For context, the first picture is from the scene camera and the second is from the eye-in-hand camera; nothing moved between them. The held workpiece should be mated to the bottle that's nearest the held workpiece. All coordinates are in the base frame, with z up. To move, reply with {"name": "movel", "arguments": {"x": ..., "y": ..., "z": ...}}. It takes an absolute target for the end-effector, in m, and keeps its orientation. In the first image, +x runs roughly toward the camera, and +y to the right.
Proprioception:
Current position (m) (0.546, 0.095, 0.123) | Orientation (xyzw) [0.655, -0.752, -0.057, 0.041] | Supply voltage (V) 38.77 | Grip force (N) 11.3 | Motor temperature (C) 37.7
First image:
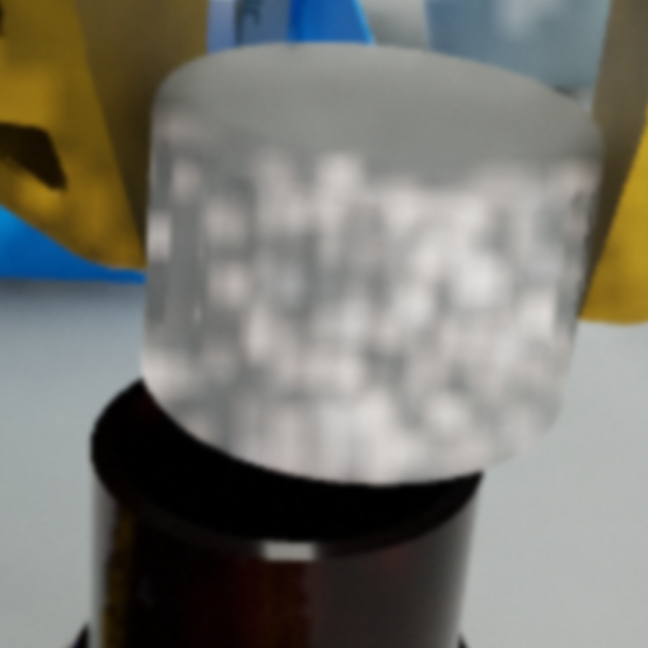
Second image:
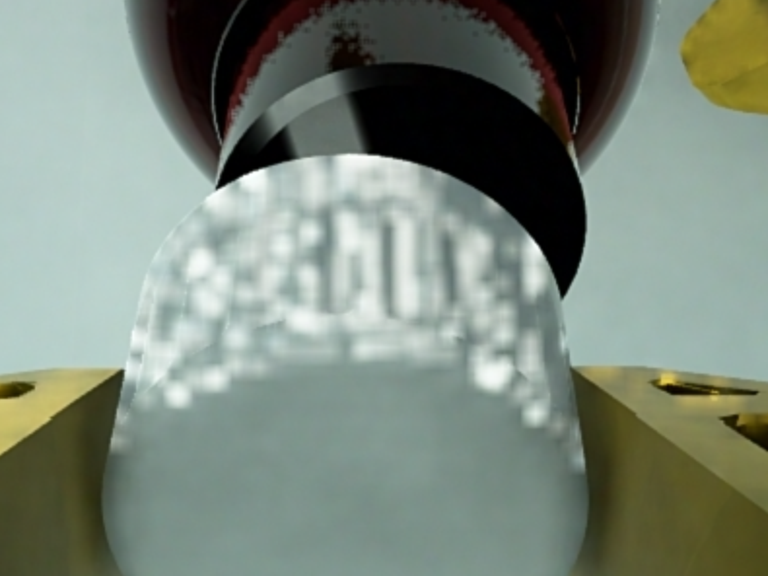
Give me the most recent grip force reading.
11.3 N

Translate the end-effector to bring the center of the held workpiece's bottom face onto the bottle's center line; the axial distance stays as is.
{"name": "movel", "arguments": {"x": 0.553, "y": 0.091, "z": 0.123}}
